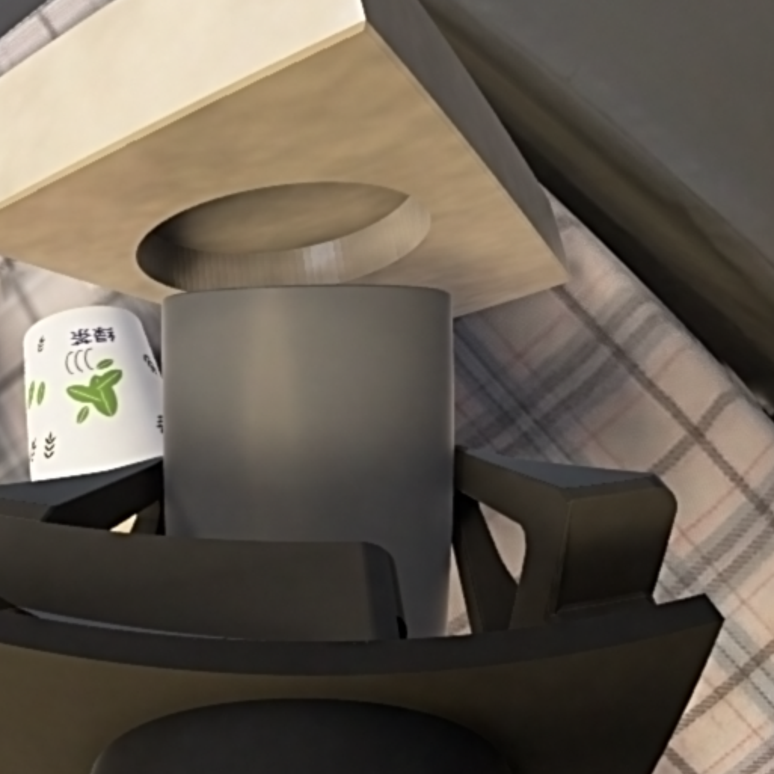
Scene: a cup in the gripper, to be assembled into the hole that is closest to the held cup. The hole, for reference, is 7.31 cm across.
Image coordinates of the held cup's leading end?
[306, 301]
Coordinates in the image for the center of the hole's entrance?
[284, 250]
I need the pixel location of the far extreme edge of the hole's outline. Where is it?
[292, 293]
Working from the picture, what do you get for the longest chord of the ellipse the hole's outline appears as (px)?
296
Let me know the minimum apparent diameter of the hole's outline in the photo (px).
108
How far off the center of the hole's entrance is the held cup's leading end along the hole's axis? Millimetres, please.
11.5 mm
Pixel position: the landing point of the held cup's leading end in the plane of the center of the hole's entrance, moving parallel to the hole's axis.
[300, 258]
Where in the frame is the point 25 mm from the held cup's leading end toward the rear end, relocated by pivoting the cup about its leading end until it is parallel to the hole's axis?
[320, 398]
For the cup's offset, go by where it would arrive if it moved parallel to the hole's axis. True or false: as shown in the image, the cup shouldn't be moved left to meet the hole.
False
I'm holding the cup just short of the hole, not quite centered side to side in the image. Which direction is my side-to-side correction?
Leftward.
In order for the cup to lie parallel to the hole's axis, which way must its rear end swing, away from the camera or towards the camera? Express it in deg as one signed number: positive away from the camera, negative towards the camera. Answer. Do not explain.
-10.8
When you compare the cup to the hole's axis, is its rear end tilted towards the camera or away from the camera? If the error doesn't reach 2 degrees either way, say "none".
away
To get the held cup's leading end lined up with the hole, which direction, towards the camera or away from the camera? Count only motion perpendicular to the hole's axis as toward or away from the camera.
towards
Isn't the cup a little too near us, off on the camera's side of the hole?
No
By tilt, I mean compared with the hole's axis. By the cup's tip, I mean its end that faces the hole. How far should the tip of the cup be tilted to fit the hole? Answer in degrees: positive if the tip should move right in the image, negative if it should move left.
-7.1°
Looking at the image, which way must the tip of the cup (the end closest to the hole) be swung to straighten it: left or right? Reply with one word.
left
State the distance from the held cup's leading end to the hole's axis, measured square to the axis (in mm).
8.8
